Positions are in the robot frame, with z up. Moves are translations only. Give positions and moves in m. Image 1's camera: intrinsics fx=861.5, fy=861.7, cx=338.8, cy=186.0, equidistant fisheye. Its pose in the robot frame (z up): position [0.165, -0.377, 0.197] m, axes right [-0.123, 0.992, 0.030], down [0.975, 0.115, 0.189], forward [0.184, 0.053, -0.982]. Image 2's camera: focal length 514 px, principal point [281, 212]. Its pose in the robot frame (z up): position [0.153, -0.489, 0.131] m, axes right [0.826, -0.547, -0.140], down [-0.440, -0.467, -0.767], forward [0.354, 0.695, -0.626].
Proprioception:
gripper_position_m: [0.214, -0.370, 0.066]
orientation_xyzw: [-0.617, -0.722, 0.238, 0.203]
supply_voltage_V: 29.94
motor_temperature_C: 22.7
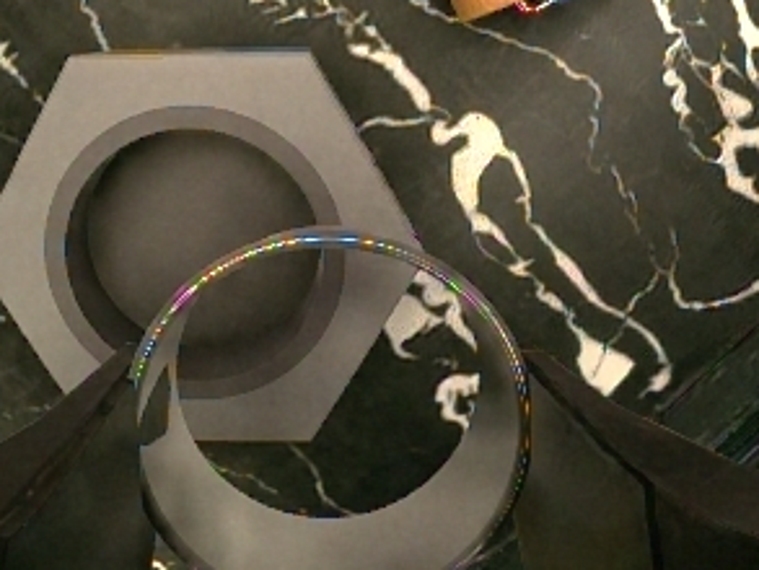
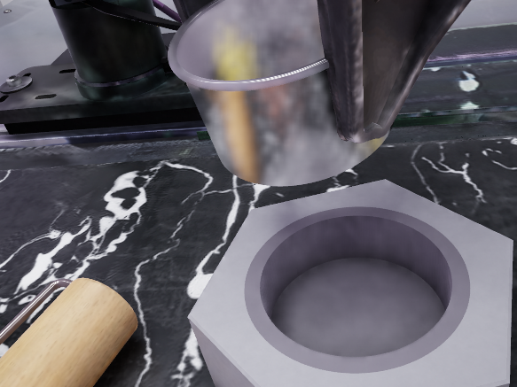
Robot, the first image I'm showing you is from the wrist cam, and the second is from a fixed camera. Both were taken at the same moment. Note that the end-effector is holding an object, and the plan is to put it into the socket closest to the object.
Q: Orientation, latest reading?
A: [-0.617, -0.722, 0.238, 0.203]

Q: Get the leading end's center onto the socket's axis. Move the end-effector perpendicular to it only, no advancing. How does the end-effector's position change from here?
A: [-0.008, -0.031, 0.000]
